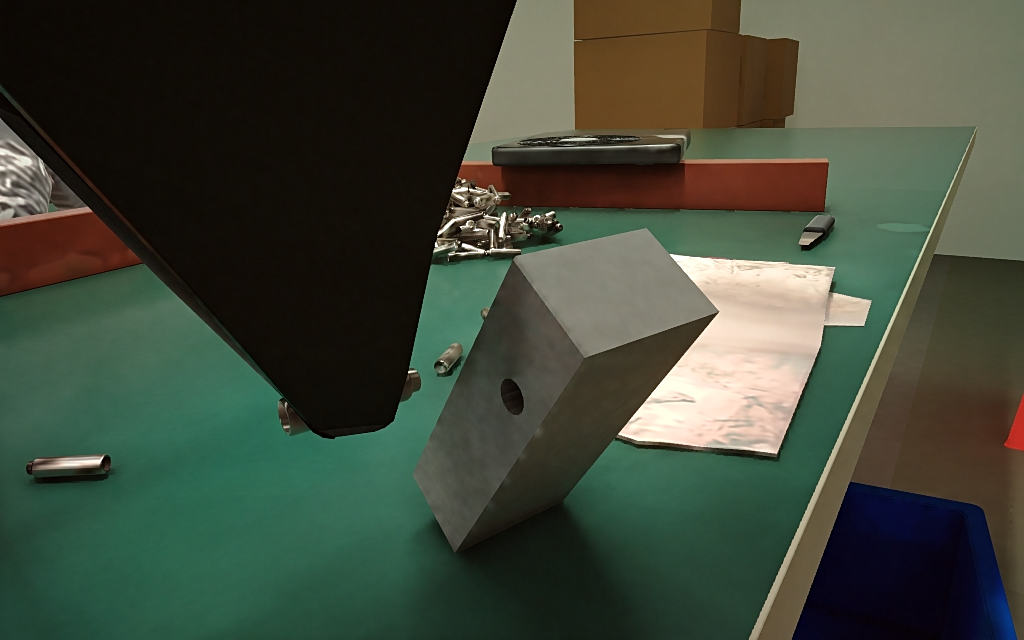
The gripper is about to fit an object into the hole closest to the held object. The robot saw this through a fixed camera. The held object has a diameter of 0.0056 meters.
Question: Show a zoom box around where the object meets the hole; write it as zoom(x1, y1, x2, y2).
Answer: zoom(250, 190, 620, 560)
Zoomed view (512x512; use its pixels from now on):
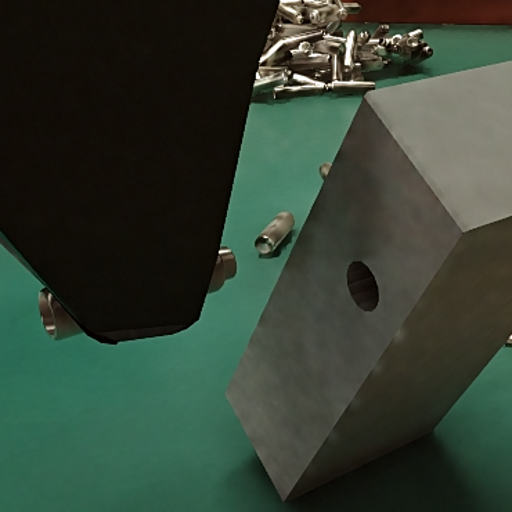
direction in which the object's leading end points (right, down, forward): [0.81, -0.22, 0.55]
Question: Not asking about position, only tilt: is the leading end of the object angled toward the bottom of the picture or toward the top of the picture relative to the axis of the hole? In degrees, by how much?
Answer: 1 degree down
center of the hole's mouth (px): (362, 286)
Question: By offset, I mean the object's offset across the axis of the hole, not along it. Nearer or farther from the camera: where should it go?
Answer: farther
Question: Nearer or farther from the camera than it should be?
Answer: nearer
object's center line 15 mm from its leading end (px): (103, 298)
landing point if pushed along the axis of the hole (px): (361, 220)
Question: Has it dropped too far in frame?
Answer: No
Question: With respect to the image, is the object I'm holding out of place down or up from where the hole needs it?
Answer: up
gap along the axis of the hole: 18.7 mm
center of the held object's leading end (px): (230, 261)
